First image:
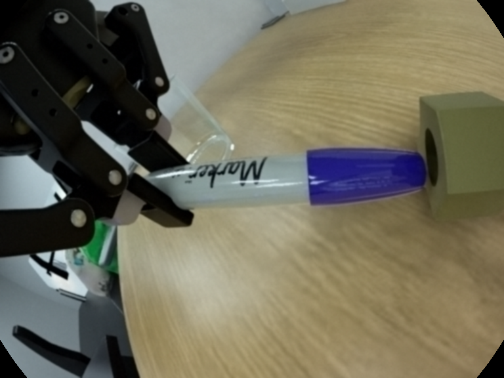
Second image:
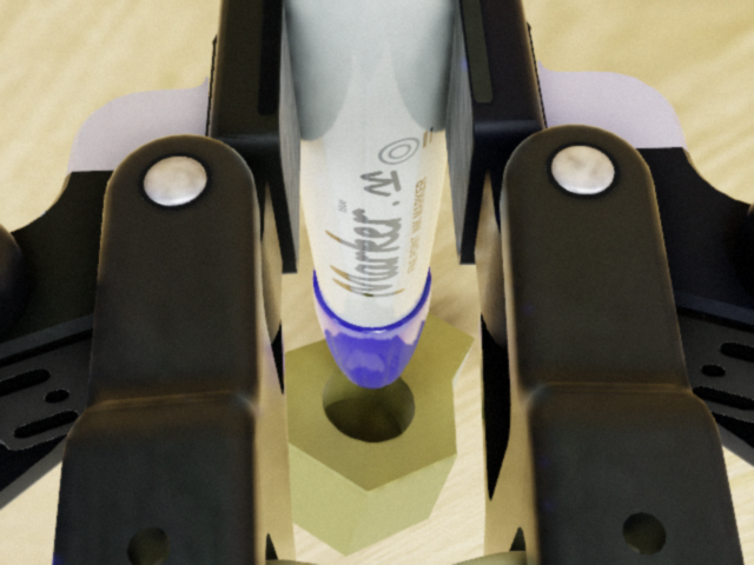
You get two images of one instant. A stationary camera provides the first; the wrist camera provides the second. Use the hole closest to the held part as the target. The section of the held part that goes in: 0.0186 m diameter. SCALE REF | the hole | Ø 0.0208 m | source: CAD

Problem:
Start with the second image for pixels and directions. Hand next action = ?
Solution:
Swing the held part's back end 5.0 degrees right and 20.7 degrees away from the camera, pivoting on its leading end. Move the held part 2 mm right and 8 mm towards the camera. Then guide it straight in.
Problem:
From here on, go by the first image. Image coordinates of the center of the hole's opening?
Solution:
(431, 157)
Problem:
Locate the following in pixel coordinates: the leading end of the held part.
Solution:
(417, 171)
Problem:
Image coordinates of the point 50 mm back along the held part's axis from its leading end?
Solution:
(294, 179)
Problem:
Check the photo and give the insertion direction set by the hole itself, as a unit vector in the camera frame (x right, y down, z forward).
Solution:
[0.78, -0.07, -0.63]
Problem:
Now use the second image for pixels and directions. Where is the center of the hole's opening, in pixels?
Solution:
(368, 401)
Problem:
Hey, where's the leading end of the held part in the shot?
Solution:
(372, 356)
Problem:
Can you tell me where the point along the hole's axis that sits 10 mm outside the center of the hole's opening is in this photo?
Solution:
(376, 375)
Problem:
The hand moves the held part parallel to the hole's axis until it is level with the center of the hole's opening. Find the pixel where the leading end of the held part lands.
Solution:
(368, 369)
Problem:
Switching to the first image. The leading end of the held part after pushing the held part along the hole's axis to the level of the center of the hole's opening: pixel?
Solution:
(428, 170)
